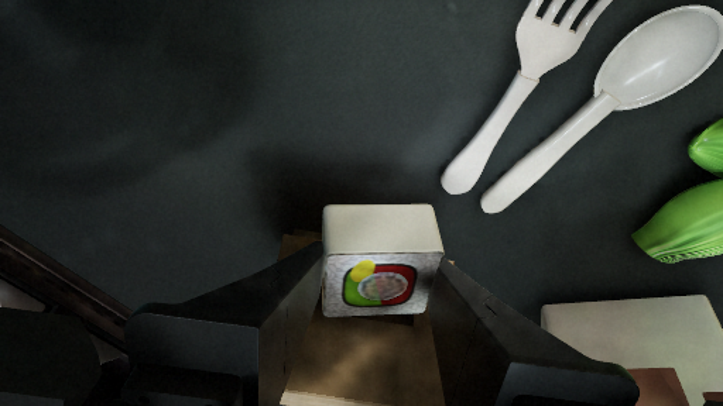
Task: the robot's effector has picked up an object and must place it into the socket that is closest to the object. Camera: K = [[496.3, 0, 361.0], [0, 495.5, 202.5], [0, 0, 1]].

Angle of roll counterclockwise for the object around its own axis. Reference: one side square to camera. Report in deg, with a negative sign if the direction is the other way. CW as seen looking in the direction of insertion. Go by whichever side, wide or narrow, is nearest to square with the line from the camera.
13
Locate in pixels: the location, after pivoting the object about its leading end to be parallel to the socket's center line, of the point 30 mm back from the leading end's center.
(382, 257)
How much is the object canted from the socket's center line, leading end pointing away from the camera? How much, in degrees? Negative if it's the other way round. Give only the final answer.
-12
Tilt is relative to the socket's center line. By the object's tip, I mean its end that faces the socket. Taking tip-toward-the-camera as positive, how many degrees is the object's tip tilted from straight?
12 degrees
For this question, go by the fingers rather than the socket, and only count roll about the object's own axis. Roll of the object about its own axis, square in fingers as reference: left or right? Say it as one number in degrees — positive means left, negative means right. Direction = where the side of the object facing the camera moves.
-10
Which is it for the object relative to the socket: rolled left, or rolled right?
right
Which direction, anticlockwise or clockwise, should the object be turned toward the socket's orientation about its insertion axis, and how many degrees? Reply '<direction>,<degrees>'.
clockwise,11
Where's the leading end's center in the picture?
(371, 290)
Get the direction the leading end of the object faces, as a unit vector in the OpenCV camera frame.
[-0.07, 0.69, 0.72]
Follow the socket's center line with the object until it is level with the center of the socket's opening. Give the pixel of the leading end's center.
(369, 295)
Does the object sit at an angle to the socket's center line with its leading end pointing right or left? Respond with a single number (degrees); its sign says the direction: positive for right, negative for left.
6
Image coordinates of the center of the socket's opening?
(375, 290)
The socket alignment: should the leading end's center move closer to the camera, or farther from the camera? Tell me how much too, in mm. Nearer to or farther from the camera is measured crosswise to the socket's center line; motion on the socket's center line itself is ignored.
farther, 2.6 mm
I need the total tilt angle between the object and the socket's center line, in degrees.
13°
